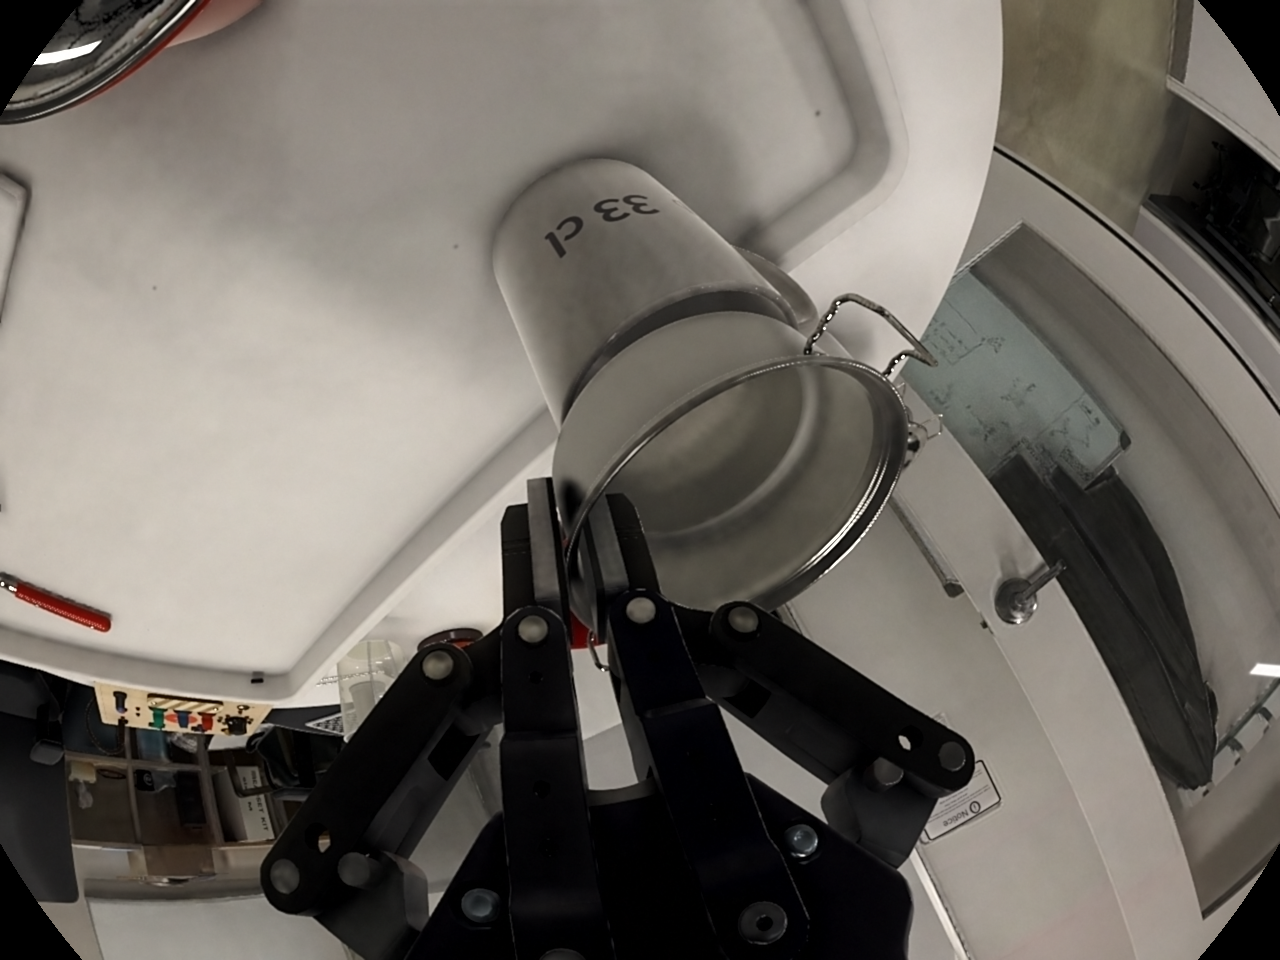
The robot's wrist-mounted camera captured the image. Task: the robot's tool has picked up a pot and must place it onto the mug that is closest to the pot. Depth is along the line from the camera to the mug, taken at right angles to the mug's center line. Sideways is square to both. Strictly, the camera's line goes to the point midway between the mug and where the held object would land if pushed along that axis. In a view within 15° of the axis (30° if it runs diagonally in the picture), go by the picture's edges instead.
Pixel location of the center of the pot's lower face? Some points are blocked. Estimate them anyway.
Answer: (694, 442)
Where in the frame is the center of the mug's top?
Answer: (690, 396)
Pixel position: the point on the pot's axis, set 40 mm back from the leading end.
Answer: (760, 538)
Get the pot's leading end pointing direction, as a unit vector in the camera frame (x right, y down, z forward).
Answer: [-0.35, -0.65, 0.68]
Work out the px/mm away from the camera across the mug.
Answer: 1.9
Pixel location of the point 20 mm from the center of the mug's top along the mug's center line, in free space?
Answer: (721, 444)
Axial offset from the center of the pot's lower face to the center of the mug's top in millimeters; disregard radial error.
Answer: 11 mm
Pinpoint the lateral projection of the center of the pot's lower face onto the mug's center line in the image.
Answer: (707, 422)
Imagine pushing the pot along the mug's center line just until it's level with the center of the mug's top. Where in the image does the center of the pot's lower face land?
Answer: (678, 415)
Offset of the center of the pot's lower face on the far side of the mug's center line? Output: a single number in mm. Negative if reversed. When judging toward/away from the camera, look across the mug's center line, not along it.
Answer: 5
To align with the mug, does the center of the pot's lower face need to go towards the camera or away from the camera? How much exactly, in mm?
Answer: towards, 5 mm
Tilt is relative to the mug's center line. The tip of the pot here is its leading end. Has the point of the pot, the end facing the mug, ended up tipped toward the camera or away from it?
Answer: Away from it
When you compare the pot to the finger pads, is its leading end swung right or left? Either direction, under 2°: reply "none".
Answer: left
